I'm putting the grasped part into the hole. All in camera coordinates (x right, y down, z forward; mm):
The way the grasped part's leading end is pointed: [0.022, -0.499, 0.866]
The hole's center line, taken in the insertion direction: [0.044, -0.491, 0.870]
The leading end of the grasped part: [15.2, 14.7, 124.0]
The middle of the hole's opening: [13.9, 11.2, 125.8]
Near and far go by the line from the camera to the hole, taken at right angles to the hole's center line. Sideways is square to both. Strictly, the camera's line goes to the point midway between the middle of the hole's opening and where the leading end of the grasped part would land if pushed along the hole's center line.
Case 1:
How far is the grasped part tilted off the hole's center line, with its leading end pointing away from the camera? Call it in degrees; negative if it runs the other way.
-1
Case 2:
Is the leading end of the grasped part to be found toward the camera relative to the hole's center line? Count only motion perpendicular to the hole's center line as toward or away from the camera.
no
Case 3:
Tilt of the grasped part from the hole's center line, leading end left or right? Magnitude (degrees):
1° left
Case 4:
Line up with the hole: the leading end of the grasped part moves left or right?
left
